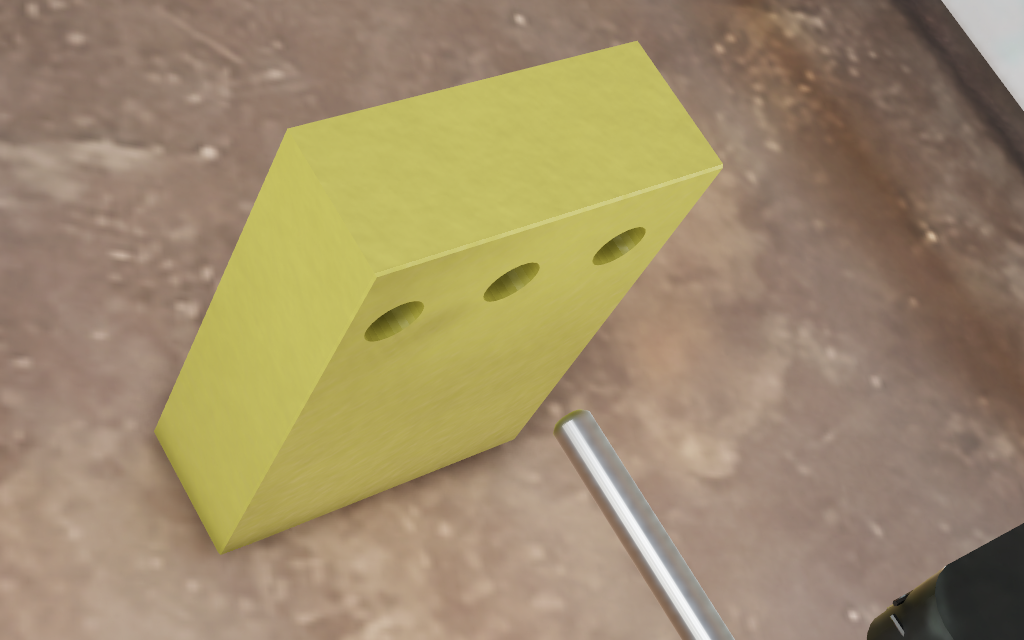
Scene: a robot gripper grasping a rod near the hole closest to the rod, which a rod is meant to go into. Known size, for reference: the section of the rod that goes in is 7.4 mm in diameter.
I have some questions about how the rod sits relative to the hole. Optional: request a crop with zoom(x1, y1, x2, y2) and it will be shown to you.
zoom(300, 170, 700, 570)
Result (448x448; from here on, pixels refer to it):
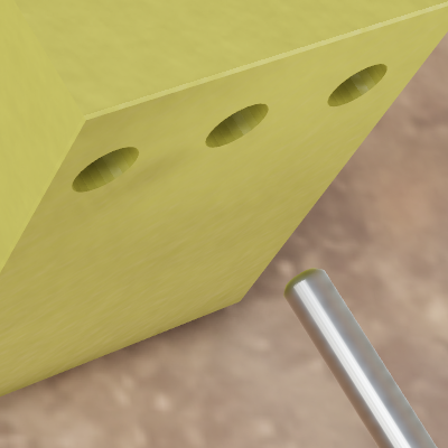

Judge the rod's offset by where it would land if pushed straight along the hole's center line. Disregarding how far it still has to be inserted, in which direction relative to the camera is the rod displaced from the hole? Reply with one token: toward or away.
toward

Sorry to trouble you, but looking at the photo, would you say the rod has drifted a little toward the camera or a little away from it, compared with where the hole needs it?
toward

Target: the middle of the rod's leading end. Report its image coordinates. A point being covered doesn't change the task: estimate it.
(300, 277)

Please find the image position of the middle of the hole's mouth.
(237, 125)

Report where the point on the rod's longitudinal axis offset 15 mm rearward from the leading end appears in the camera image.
(352, 359)

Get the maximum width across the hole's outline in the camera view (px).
73

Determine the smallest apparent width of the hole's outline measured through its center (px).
24

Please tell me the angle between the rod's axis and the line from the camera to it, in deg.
76.1

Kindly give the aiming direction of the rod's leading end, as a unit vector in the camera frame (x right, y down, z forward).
[-0.51, -0.81, 0.30]

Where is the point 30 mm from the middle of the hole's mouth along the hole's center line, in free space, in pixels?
(335, 282)

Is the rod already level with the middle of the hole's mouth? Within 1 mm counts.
No

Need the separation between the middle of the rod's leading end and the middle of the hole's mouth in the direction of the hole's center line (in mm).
26.8

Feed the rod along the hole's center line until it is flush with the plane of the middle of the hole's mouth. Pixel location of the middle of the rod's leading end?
(212, 137)

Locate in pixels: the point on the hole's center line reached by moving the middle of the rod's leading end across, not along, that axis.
(325, 265)
